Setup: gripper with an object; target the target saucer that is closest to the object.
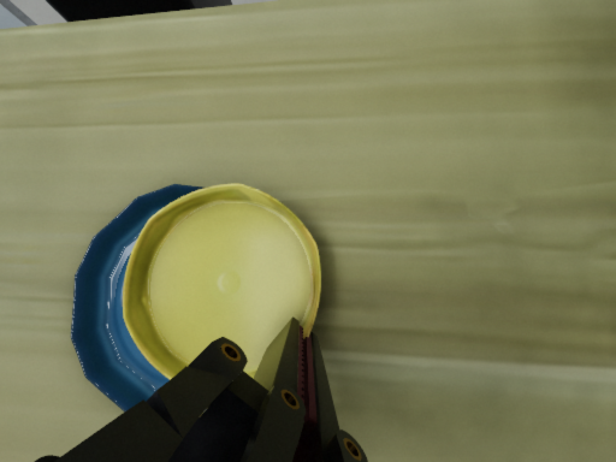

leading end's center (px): (229, 282)
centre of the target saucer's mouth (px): (178, 295)
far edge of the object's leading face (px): (148, 284)
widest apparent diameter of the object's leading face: 176 px
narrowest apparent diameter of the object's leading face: 162 px
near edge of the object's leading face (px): (315, 279)
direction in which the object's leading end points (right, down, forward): [0.10, 0.18, 0.98]
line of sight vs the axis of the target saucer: 29°
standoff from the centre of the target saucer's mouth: 1 mm
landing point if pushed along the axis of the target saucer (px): (230, 282)
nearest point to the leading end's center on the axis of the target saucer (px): (177, 295)
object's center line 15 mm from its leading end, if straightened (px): (219, 282)
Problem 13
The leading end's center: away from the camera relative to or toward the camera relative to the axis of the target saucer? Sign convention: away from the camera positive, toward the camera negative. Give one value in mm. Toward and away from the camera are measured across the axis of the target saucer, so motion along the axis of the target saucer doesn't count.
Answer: -32
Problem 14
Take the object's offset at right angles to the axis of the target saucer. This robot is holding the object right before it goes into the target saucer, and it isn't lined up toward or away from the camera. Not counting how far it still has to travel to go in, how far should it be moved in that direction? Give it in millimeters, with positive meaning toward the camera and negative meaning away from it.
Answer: -32 mm
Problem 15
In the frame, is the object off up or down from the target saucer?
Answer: up
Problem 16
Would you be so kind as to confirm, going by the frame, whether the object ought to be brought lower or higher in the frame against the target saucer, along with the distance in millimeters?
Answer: Lower, 7 mm
